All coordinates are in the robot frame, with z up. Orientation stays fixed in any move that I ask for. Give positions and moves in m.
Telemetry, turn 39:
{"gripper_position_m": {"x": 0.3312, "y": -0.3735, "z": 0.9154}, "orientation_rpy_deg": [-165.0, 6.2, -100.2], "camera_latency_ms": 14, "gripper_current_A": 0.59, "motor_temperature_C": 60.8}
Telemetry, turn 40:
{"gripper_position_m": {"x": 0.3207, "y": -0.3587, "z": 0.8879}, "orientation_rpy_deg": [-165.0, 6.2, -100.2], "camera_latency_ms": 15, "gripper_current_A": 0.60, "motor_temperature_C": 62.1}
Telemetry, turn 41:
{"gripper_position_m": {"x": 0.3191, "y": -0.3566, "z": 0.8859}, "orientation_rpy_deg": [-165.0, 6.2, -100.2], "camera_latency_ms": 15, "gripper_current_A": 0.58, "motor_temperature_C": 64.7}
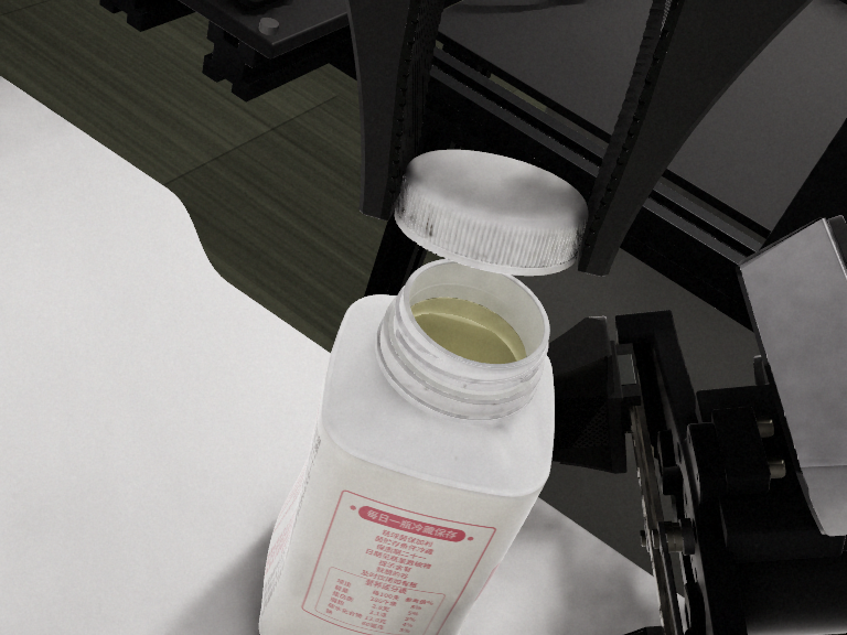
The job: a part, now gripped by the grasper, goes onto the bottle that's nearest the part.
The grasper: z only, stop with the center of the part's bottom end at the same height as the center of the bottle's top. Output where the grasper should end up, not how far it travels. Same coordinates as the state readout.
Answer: {"x": 0.3191, "y": -0.3566, "z": 0.8627}

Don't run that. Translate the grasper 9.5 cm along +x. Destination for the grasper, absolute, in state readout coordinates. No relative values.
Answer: {"x": 0.4141, "y": -0.3566, "z": 0.8859}
